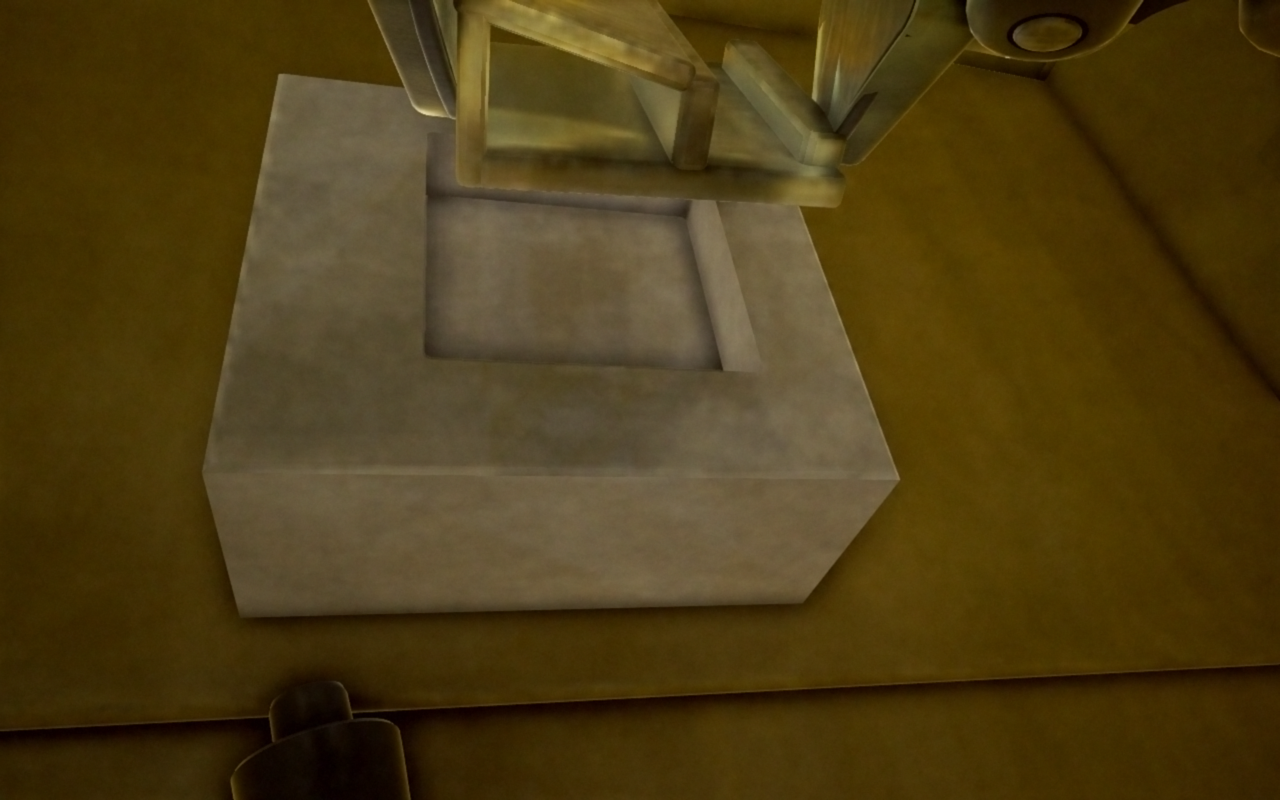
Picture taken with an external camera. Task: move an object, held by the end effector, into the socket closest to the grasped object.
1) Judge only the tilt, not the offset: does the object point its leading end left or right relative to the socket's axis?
Right

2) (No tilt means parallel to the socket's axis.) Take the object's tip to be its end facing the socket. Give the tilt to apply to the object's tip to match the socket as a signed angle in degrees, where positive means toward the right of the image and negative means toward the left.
-7°

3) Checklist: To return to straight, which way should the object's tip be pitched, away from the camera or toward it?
The tip should be pitched 15° away from the camera.

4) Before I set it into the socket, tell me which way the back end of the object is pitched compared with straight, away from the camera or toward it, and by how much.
Away from the camera by 15°

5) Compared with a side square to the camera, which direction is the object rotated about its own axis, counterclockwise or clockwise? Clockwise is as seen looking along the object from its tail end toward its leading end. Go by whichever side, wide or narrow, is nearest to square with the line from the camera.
Counterclockwise

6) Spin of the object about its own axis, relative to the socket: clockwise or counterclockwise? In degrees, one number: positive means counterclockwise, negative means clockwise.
-1

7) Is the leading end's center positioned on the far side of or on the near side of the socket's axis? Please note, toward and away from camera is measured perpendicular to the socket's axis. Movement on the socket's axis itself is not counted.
Far side

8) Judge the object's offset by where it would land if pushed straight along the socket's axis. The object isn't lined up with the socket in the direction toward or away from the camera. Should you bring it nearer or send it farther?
Nearer

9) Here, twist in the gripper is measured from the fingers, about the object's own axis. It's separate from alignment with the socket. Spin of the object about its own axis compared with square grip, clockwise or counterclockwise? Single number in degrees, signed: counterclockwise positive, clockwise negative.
10
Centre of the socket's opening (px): (584, 244)
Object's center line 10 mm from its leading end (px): (637, 48)
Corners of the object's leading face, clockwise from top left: (456, 67), (743, 91), (841, 211), (455, 189)
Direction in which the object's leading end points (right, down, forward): [-0.13, 0.81, 0.57]
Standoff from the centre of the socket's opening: 18.6 mm
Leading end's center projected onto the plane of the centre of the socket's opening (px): (599, 242)
